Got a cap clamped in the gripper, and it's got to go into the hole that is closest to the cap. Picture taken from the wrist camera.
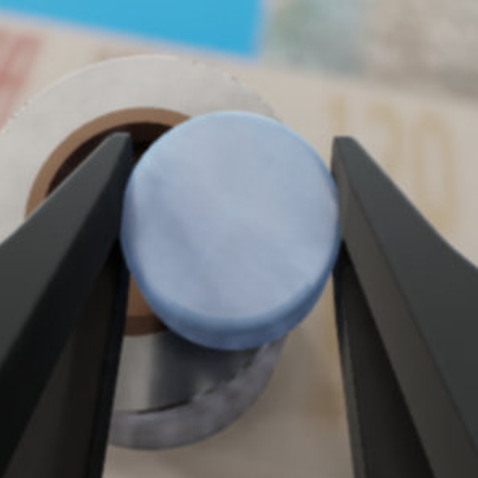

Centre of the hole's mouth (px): (137, 213)
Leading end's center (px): (232, 240)
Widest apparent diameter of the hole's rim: 201 px
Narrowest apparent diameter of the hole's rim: 186 px
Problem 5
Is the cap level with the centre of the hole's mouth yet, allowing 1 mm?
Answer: No
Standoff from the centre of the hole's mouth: 5.3 mm
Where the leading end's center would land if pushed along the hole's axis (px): (233, 248)
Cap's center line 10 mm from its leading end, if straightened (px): (229, 224)
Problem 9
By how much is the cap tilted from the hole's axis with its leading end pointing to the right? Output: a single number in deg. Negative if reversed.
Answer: -1
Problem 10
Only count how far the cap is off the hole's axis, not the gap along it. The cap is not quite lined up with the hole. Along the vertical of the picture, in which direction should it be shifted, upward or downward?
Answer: Upward
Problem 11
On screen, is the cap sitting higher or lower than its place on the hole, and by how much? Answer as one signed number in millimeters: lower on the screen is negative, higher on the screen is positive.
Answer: -5.7 mm
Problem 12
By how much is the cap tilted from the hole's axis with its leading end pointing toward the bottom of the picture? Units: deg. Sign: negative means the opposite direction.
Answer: 1
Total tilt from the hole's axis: 1°
